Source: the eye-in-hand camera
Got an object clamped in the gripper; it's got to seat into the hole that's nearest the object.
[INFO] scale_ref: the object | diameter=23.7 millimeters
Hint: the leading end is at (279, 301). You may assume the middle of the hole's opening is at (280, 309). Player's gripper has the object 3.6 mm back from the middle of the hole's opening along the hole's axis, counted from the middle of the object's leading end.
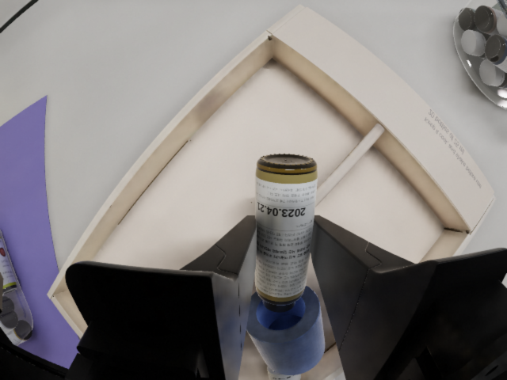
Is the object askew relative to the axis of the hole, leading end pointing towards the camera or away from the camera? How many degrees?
6 deg towards
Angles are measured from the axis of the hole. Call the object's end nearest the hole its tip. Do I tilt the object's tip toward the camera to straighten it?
No.
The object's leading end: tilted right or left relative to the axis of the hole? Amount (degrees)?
16 deg left
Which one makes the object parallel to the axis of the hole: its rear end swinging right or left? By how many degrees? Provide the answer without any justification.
16 deg left
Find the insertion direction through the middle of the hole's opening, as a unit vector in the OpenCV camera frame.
[0.25, 0.86, 0.45]
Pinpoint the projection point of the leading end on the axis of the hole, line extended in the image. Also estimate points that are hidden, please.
(279, 305)
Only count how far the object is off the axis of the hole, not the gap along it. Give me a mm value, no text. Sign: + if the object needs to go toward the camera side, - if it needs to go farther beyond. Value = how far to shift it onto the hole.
2.6
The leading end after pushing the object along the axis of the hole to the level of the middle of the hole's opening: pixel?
(280, 305)
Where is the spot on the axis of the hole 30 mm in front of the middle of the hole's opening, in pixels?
(267, 269)
